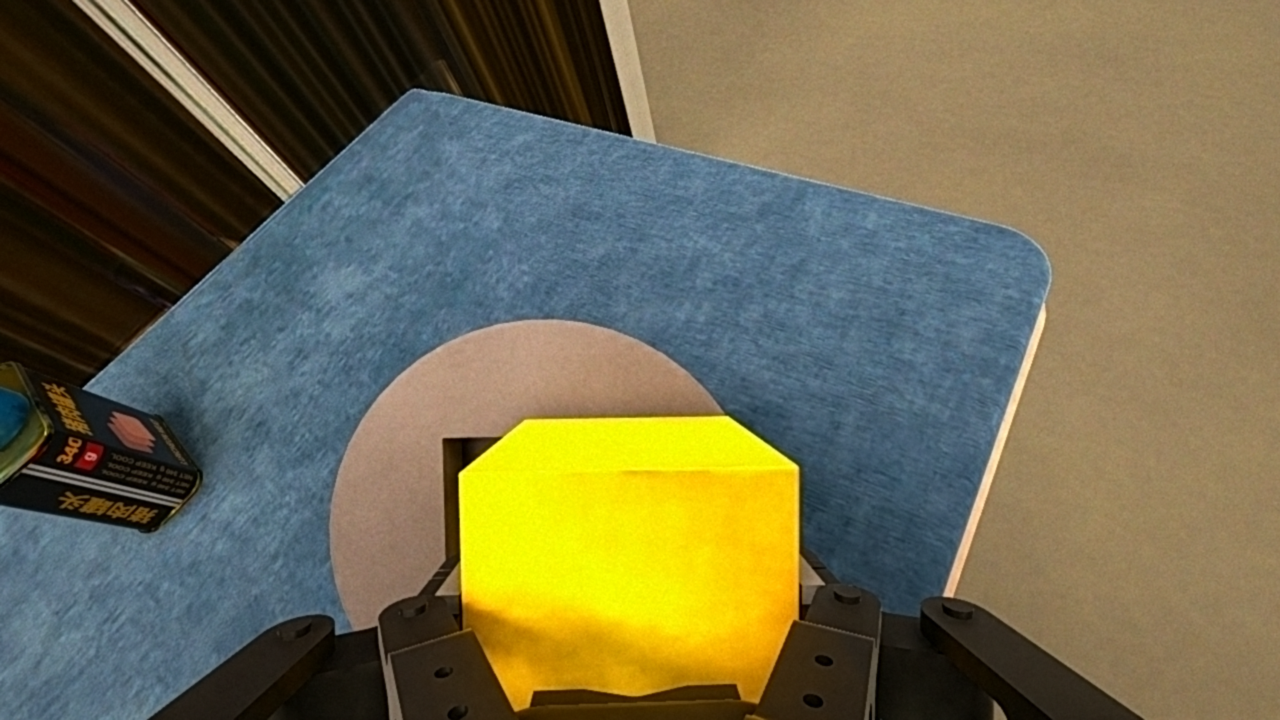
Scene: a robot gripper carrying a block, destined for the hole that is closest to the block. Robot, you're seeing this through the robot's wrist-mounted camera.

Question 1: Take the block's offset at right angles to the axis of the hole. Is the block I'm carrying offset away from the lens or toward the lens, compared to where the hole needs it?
It's offset toward the lens.
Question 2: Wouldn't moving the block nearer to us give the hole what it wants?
No
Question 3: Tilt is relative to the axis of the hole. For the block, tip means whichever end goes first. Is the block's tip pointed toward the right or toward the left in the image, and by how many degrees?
Toward the left, 2°
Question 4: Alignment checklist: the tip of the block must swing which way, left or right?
right
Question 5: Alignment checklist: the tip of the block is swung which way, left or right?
left
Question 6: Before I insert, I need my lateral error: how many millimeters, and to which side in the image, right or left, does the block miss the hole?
26 mm, right
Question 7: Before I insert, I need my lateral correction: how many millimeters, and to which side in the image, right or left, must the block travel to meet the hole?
26 mm, left
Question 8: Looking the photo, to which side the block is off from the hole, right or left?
Right
